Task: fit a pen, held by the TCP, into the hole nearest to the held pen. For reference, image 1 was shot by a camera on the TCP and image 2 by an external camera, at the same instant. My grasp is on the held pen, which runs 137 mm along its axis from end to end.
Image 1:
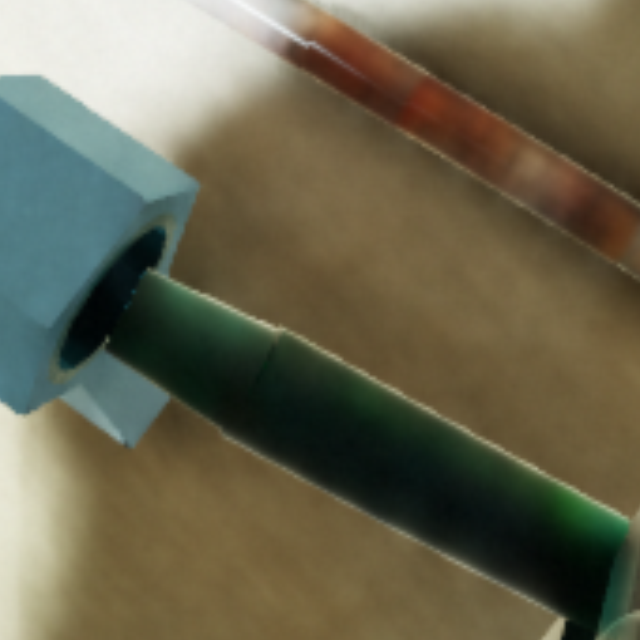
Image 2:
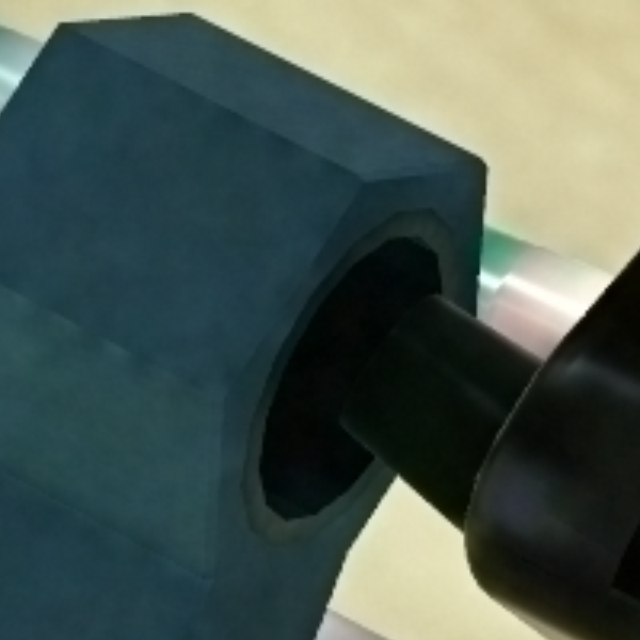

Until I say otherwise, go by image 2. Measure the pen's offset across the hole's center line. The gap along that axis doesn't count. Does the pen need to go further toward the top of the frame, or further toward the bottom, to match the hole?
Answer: Further toward the bottom
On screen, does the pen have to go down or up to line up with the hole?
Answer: Down
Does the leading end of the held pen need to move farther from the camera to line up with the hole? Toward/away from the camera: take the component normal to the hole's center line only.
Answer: yes
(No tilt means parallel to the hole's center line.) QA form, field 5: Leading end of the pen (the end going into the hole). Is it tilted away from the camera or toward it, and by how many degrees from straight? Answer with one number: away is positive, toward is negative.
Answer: -10.5°
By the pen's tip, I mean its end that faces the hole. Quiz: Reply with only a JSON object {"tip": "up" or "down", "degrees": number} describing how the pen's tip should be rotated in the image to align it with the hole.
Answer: {"tip": "down", "degrees": 9.0}
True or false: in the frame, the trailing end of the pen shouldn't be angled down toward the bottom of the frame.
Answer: True
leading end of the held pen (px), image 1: [123, 308]
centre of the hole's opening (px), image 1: [113, 299]
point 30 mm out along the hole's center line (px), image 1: [371, 480]
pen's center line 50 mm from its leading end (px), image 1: [566, 553]
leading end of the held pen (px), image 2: [387, 359]
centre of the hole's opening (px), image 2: [351, 378]
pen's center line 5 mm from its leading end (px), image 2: [458, 412]
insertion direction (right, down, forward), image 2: [-0.79, -0.45, 0.41]
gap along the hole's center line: 1.8 mm
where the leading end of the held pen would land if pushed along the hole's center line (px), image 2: [360, 345]
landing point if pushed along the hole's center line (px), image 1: [108, 297]
